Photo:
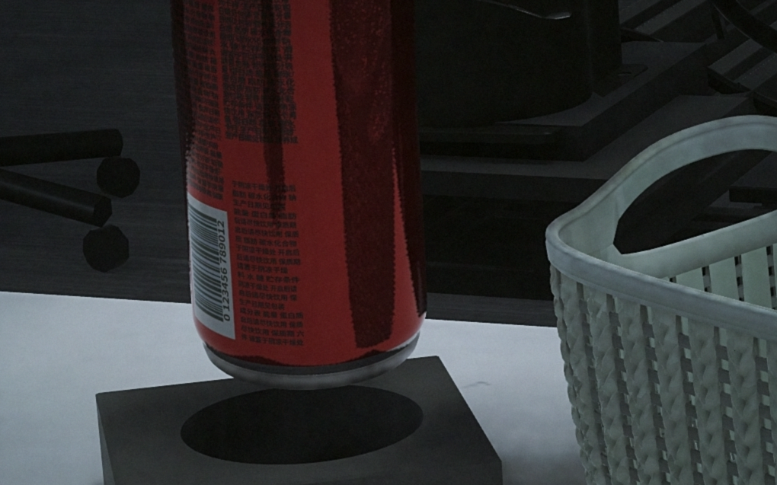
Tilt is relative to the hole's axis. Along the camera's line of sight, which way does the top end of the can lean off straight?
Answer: Toward the camera

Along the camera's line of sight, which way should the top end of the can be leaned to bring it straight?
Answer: Away from the camera

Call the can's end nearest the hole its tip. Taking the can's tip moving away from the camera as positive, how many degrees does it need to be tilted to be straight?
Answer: -8°

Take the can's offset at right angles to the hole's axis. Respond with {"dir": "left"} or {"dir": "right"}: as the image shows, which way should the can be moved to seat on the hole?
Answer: {"dir": "left"}

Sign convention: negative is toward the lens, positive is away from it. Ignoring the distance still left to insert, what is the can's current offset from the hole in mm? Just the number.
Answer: -2

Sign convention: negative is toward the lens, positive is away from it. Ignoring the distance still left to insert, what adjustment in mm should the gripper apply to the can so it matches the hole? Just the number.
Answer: 2
